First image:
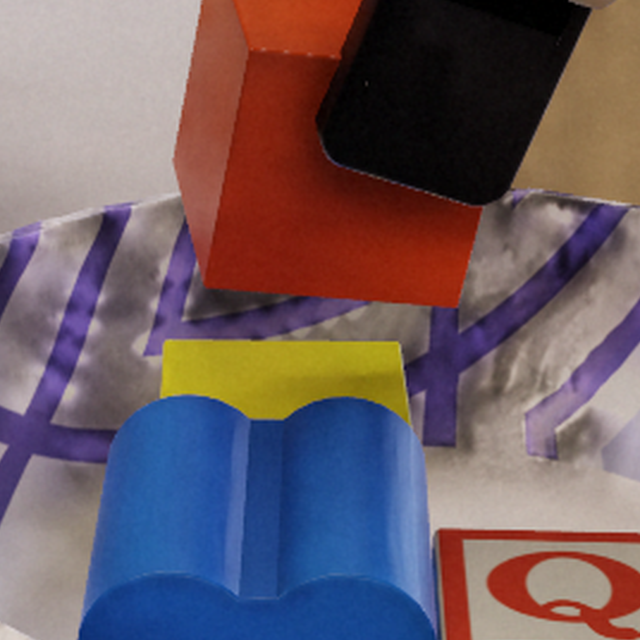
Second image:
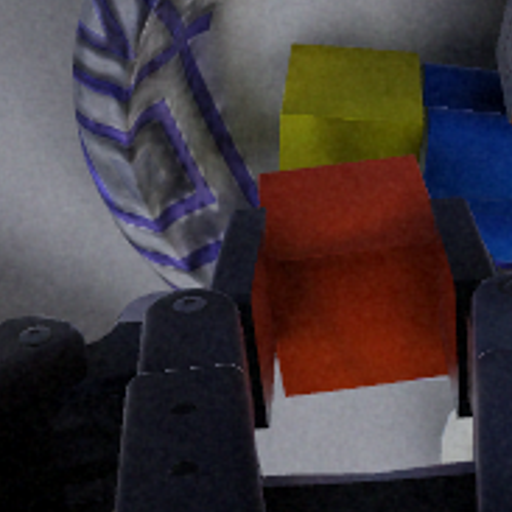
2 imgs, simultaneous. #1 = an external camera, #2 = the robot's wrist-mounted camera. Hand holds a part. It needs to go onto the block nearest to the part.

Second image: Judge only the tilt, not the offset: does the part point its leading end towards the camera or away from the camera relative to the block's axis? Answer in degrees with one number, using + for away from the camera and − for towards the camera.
9.3

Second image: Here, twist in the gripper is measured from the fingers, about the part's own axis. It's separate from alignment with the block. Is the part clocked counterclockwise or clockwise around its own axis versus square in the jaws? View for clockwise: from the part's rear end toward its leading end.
counterclockwise

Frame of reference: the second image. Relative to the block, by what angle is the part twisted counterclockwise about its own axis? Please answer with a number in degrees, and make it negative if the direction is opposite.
8.4

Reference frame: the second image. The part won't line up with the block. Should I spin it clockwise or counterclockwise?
Spin it 8.4° clockwise.

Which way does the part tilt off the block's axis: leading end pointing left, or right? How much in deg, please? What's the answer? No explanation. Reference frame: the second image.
left, 6.3°

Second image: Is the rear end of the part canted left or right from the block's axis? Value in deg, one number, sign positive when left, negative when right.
-6.3

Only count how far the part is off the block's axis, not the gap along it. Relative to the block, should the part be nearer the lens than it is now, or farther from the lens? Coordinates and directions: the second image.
Farther

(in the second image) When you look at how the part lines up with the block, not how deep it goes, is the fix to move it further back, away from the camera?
Yes

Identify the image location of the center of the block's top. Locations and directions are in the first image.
(284, 390)

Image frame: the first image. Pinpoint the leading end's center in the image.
(310, 233)

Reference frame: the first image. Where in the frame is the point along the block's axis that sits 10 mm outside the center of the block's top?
(285, 312)

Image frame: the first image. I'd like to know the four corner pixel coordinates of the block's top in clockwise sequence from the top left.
(162, 337), (401, 338), (417, 449), (156, 448)

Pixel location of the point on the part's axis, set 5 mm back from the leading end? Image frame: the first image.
(319, 195)

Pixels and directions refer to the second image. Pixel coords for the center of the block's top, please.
(347, 176)

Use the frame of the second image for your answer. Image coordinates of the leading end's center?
(343, 229)

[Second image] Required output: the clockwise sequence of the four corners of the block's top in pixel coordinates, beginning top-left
(279, 113), (425, 123), (409, 232), (276, 224)

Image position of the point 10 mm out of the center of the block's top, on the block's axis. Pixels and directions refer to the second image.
(346, 207)

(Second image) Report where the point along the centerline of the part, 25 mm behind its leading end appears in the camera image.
(357, 310)

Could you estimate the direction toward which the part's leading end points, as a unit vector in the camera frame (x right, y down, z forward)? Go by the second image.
[-0.16, -0.49, 0.86]

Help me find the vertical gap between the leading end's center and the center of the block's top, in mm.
19.7 mm

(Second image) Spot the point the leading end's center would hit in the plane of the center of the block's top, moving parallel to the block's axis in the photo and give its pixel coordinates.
(345, 165)

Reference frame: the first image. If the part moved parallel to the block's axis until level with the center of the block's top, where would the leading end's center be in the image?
(307, 388)

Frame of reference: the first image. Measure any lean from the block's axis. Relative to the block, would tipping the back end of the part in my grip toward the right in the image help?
No

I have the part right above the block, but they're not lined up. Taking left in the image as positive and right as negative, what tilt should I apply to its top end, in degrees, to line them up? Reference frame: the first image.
9.7°
